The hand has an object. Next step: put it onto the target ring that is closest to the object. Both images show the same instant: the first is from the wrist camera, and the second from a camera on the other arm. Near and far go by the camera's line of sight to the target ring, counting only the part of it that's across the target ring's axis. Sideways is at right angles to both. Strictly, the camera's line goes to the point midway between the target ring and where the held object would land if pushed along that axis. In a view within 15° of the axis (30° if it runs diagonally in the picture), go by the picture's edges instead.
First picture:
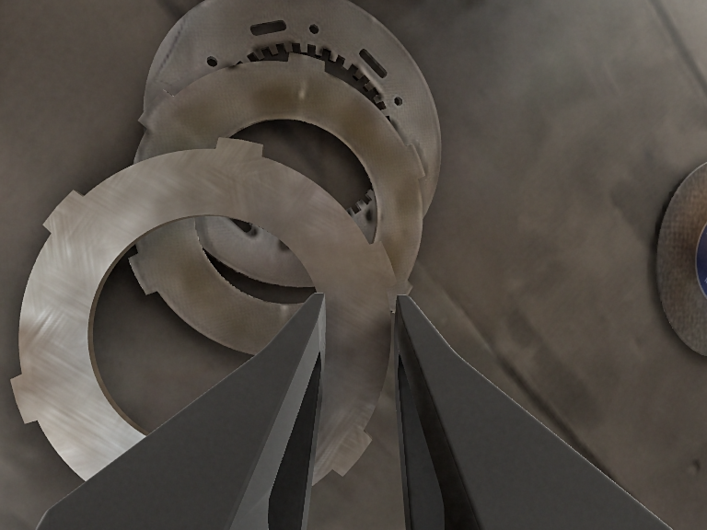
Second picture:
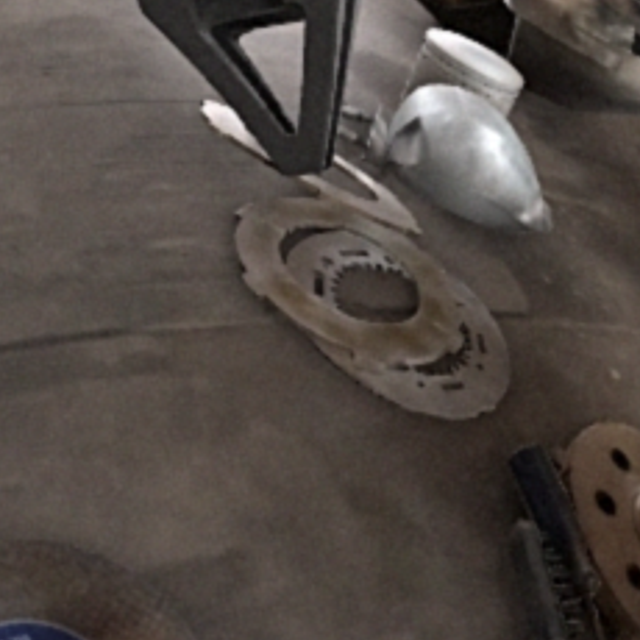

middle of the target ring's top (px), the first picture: (290, 212)
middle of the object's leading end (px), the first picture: (208, 330)
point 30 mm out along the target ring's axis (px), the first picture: (313, 205)
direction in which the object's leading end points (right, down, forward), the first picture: [-0.01, 0.06, 1.00]
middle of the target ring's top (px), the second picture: (352, 269)
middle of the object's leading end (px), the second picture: (310, 164)
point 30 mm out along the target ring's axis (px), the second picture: (378, 213)
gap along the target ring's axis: 22 mm
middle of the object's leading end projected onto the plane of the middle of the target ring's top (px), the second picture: (296, 203)
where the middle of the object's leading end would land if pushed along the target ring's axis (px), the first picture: (206, 317)

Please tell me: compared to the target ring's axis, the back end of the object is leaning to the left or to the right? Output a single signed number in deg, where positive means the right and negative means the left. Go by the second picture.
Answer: 7

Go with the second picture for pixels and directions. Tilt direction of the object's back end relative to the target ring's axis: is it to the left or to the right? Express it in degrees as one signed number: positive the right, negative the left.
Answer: 7

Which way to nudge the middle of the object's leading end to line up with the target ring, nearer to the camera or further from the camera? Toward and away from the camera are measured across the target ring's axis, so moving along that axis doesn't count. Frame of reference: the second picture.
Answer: nearer

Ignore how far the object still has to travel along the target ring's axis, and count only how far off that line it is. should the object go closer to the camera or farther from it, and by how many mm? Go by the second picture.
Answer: closer to the camera, 29 mm

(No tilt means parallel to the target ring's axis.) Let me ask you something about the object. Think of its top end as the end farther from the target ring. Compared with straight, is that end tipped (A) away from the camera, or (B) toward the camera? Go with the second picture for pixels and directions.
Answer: A

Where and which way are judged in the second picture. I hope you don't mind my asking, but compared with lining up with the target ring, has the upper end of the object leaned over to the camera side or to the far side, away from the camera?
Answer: Far side

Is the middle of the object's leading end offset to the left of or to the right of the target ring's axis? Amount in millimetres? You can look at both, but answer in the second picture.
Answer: 31 mm left

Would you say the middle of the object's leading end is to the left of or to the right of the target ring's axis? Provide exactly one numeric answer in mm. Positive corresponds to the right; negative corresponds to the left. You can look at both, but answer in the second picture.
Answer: -31
